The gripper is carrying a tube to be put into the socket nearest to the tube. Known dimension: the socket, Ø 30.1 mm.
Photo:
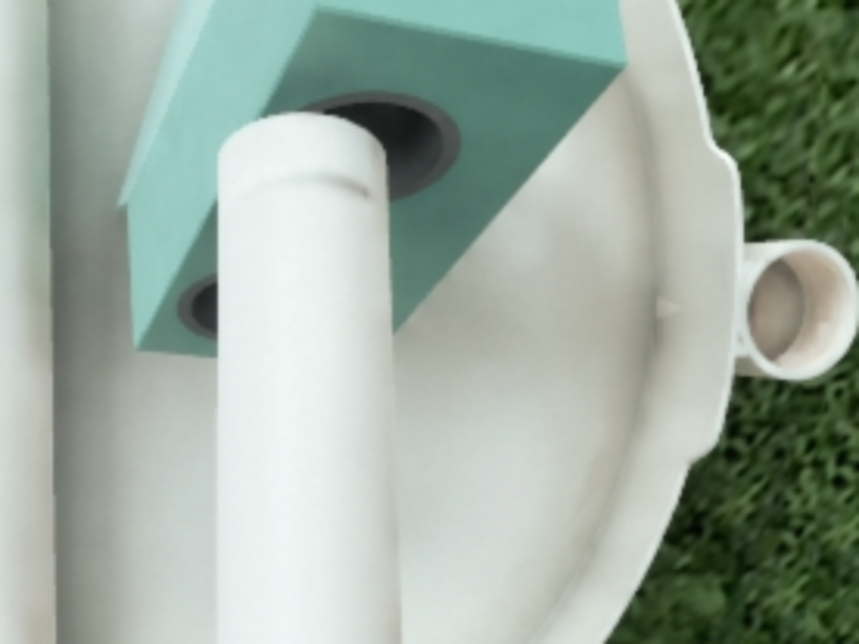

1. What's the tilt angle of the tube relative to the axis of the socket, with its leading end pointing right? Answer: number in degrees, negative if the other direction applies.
3

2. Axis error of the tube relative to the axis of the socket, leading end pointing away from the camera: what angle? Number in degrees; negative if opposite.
0

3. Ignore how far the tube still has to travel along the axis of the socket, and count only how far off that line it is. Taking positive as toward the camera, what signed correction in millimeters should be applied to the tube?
-8.3 mm

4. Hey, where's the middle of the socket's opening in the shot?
[362, 152]

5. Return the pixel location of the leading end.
[302, 162]

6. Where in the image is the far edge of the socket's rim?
[364, 197]

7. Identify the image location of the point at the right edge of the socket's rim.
[444, 144]

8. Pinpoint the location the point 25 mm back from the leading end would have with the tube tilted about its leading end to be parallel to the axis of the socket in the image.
[312, 290]

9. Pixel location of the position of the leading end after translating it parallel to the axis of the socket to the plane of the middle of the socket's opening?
[299, 131]
